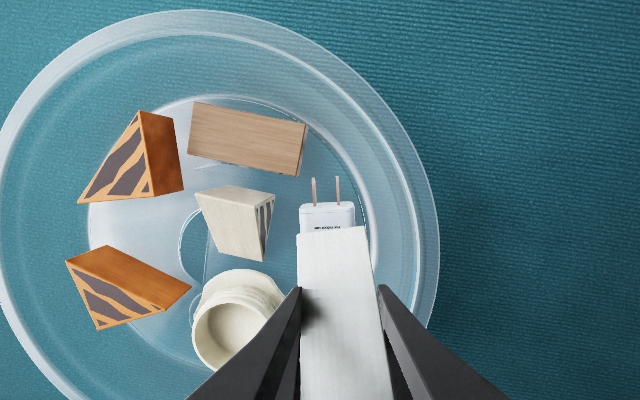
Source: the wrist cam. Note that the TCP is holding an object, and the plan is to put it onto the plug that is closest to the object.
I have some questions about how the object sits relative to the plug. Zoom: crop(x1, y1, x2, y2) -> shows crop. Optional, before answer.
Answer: crop(230, 180, 440, 390)
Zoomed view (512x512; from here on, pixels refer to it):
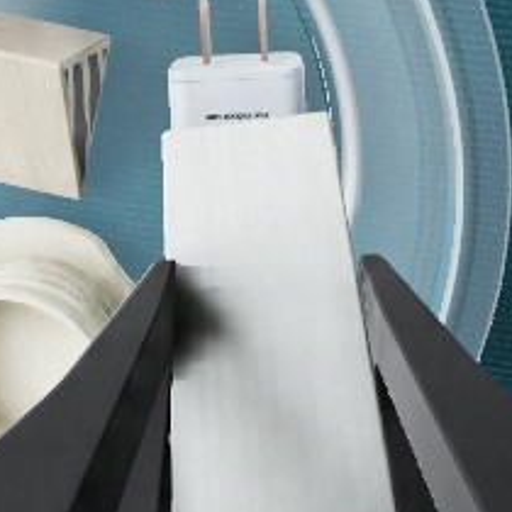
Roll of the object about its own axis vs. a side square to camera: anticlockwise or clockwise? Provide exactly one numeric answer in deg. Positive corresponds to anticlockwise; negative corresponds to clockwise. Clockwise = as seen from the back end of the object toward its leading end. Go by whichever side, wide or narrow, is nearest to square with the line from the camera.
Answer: 7
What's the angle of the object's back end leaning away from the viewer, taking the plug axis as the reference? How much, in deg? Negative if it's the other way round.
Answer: 4
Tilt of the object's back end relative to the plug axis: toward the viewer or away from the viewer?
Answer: Away
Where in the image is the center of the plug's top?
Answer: x=239, y=168
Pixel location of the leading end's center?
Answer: x=261, y=235
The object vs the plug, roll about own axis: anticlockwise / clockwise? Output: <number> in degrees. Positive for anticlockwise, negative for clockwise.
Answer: 5
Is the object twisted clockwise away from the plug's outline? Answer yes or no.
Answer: No
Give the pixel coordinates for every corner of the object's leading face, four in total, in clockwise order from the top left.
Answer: x=162, y=130, x=328, y=109, x=355, y=334, x=200, y=349
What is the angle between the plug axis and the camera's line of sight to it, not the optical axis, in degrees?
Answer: 19°
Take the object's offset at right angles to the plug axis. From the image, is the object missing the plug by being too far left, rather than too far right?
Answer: No
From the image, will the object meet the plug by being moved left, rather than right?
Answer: Yes
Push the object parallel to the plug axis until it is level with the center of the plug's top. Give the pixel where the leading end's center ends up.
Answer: x=261, y=178
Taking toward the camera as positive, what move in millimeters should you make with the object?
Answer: 1.9 mm
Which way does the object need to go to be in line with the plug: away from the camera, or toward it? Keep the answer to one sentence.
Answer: It needs to go toward the camera.
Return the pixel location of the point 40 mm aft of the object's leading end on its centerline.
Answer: x=264, y=402
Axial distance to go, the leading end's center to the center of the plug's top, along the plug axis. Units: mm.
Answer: 28.8 mm
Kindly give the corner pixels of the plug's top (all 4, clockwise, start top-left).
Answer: x=171, y=71, x=297, y=65, x=306, y=263, x=185, y=267
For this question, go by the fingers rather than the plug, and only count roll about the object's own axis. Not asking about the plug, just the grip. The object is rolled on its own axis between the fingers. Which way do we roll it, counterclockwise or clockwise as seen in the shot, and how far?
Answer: Clockwise, 5°
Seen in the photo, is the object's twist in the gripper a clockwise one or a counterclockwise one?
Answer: It's a counterclockwise twist.
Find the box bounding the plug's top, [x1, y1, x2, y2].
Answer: [171, 65, 306, 267]
